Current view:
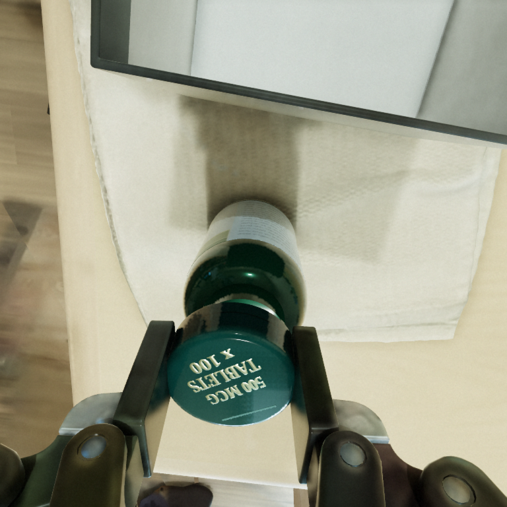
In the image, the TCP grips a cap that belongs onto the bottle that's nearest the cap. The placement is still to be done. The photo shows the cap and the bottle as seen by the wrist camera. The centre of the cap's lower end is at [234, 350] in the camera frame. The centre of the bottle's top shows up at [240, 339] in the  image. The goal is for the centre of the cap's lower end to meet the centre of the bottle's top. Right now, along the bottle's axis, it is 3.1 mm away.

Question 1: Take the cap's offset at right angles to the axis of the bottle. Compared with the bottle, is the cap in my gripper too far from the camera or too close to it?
It's too far from the camera.

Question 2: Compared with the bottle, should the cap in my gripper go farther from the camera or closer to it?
It should go closer to the camera.

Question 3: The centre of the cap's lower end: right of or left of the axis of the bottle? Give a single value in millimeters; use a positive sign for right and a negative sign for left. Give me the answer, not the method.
-1.7

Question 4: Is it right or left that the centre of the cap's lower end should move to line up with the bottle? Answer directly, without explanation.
Right

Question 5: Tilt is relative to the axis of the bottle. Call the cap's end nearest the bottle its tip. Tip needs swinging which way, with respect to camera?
Away from the camera.
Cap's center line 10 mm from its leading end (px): [231, 374]
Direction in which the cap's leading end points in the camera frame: [0.03, -0.48, 0.88]
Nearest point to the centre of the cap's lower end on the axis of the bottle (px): [240, 344]
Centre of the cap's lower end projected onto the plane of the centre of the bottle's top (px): [235, 345]
